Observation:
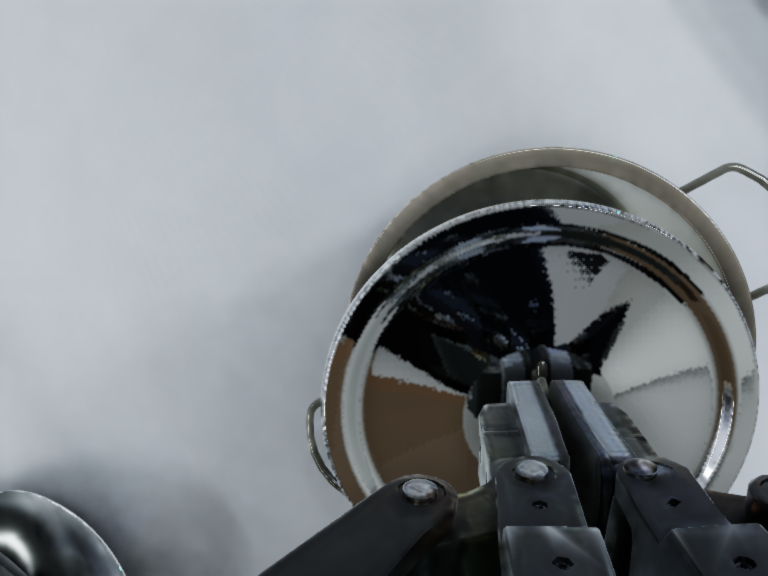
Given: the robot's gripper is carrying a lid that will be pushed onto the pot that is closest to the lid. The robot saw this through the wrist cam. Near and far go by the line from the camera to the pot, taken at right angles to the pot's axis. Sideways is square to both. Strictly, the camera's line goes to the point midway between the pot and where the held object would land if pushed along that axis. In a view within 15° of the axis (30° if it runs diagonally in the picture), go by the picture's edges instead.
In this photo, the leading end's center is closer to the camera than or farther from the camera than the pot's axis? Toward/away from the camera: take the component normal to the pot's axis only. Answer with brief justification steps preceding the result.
Leading end at (535,410), pot at (545,353)
Gap along the axis ≈ 7.4 mm
Pushed straight on, it lands at (532,400)
Its miss has a component of 38.0 px farther from the camera
Scale that way ≈ 4.0 px/mm
Offset = 38.0 / 4.0 = 9.5 mm
Answer: farther
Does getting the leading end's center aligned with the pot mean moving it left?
no
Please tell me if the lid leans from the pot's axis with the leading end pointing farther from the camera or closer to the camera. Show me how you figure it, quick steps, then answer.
If it were straight, the lid would be seen about 21° from end-on
It's seen about 28° from end-on
Its back end leans 28 - 21 = 7° farther from the camera, so its leading end points closer to the camera
Answer: closer
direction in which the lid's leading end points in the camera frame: [0.03, -0.30, 0.95]
